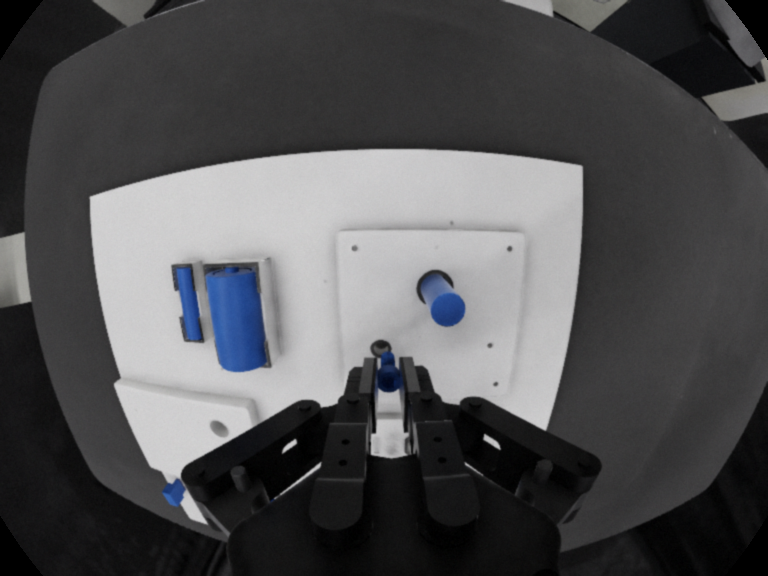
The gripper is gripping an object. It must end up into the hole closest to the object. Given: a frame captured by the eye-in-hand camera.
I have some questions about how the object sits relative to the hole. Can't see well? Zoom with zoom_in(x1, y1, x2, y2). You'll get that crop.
zoom_in(350, 310, 450, 410)
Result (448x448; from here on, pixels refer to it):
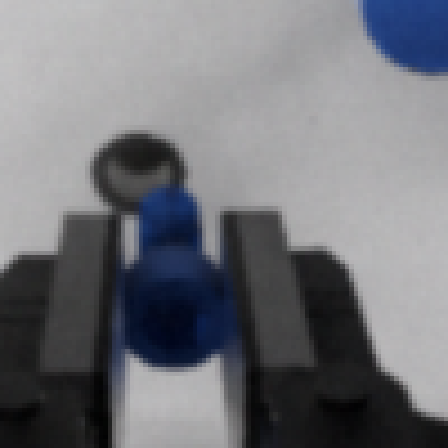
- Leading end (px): (169, 212)
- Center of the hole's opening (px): (139, 175)
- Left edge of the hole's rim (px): (106, 175)
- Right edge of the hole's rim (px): (171, 176)
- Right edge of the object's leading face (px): (200, 213)
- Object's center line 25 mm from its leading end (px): (171, 310)
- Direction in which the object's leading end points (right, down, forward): [0.00, -0.24, 0.97]
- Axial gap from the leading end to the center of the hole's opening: 7.4 mm
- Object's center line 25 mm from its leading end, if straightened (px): (169, 308)
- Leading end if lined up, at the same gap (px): (138, 199)
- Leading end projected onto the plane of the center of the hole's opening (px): (168, 188)
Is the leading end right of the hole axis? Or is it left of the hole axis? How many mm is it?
Right, 4.1 mm
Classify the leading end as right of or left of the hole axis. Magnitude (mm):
Right, 4.1 mm
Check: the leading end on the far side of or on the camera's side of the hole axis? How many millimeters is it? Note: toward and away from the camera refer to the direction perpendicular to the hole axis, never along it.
Far side, 1.9 mm
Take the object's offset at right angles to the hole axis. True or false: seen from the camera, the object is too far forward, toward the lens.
False
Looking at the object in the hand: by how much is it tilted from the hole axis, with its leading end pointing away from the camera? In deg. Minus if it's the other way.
-1
